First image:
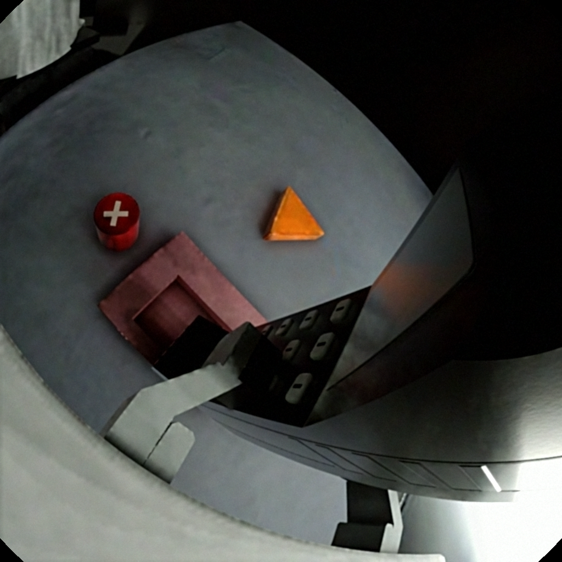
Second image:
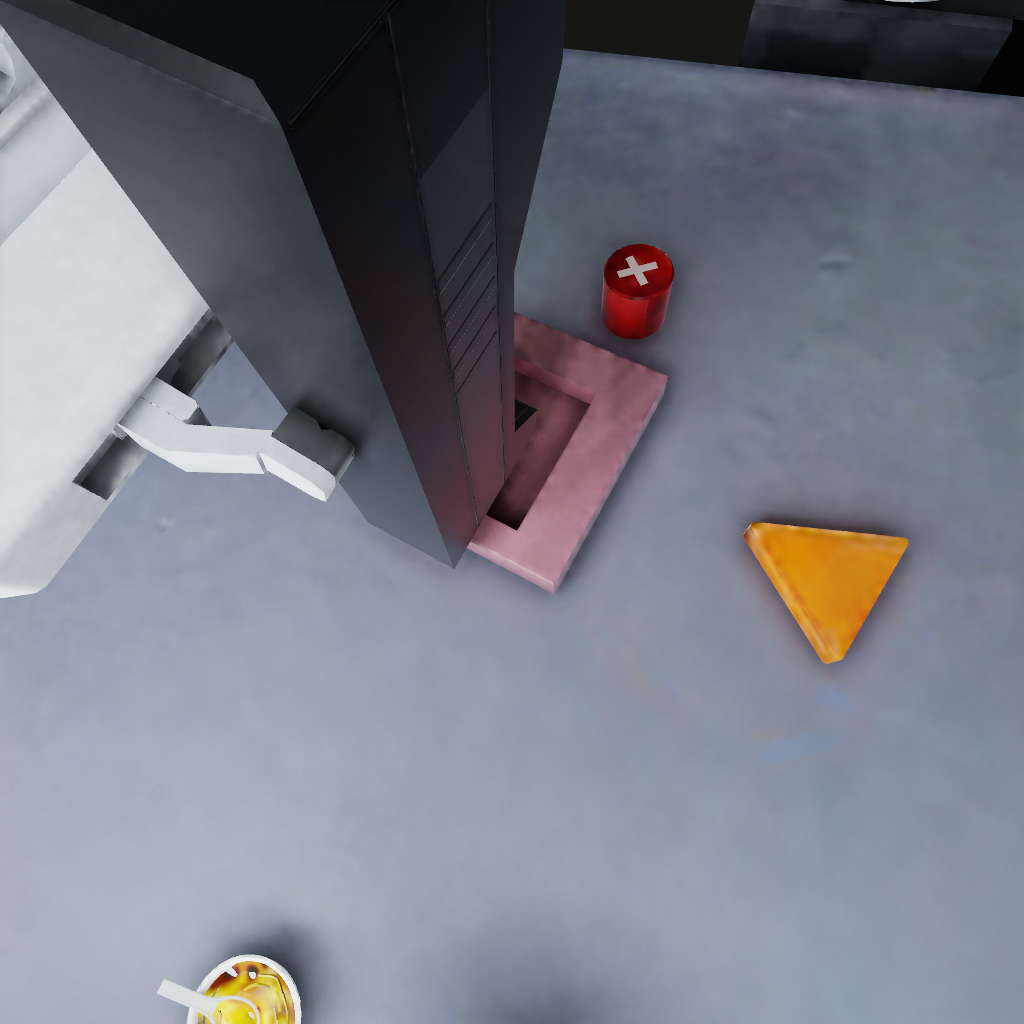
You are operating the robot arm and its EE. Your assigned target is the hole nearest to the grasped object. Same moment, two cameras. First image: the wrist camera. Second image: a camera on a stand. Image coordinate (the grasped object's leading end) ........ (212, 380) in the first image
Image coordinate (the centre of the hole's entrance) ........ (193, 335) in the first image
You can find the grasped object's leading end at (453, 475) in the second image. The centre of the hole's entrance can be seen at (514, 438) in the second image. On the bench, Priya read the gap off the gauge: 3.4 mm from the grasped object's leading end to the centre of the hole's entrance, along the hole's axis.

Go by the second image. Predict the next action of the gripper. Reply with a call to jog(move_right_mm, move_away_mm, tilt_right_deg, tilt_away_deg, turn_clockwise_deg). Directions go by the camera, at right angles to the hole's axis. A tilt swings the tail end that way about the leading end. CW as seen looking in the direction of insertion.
jog(29.5, 9.5, -4, 3, 1)
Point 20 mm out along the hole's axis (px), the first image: (200, 334)
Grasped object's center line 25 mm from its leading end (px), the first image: (226, 381)
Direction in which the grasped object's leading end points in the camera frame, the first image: [-0.54, 0.31, 0.78]
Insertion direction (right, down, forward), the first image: [-0.50, 0.24, 0.83]
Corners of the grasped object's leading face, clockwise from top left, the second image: (452, 389), (535, 430), (454, 569), (368, 522)
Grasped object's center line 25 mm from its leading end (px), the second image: (448, 452)
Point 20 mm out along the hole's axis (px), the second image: (510, 417)
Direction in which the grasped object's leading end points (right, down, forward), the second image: [0.00, 0.30, 0.95]
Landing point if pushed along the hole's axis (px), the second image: (455, 478)
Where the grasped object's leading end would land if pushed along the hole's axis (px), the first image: (211, 379)
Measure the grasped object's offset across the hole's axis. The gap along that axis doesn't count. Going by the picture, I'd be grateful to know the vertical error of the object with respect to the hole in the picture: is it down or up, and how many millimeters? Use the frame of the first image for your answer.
Down, 28.4 mm
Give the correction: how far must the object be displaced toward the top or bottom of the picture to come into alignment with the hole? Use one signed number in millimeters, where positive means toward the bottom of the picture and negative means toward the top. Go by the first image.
-28.4 mm
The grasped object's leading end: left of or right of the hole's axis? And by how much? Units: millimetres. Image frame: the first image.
12.5 mm right
